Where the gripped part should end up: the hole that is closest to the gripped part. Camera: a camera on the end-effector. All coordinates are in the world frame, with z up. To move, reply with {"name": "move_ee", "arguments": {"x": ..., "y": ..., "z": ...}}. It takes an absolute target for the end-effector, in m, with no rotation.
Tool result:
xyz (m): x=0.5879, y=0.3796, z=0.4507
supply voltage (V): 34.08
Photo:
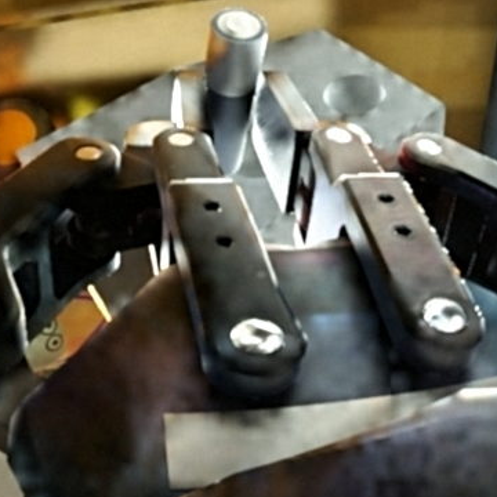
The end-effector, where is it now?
x=0.5879, y=0.3796, z=0.4507
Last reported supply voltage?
34.08 V
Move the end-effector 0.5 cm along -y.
{"name": "move_ee", "arguments": {"x": 0.5879, "y": 0.3746, "z": 0.4507}}
